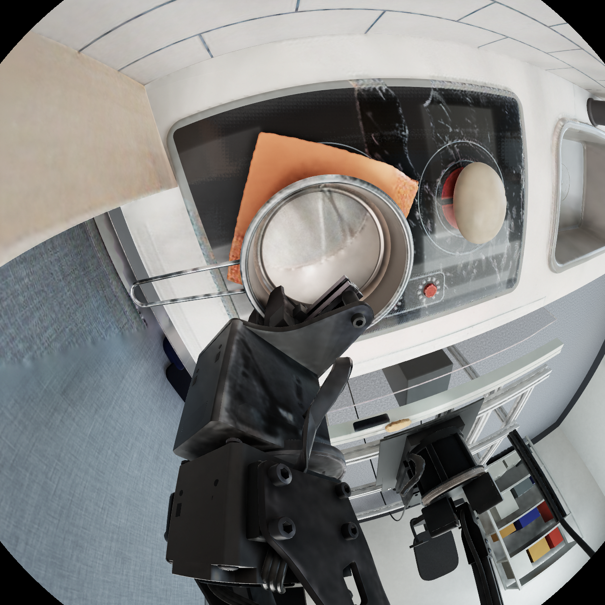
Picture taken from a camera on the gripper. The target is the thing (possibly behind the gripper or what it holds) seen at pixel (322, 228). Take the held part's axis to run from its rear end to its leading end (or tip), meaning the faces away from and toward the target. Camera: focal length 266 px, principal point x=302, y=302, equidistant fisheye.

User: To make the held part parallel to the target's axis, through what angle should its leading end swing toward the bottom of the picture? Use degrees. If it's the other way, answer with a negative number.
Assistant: -0.7
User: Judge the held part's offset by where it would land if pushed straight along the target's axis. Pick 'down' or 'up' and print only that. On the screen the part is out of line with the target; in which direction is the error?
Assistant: down
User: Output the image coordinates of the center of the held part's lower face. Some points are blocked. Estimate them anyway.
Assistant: x=323, y=251
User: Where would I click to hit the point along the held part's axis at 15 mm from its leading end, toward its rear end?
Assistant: x=327, y=259
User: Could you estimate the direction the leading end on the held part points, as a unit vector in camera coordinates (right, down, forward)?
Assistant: [-0.11, -0.48, 0.87]
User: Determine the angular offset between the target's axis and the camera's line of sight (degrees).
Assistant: 17.2
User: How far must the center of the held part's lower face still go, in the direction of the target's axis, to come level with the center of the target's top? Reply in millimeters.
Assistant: 2.4 mm
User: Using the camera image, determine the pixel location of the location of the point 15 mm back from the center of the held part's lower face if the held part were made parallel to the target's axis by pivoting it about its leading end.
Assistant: x=327, y=259
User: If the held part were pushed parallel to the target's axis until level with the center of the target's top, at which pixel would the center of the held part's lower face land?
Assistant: x=322, y=250
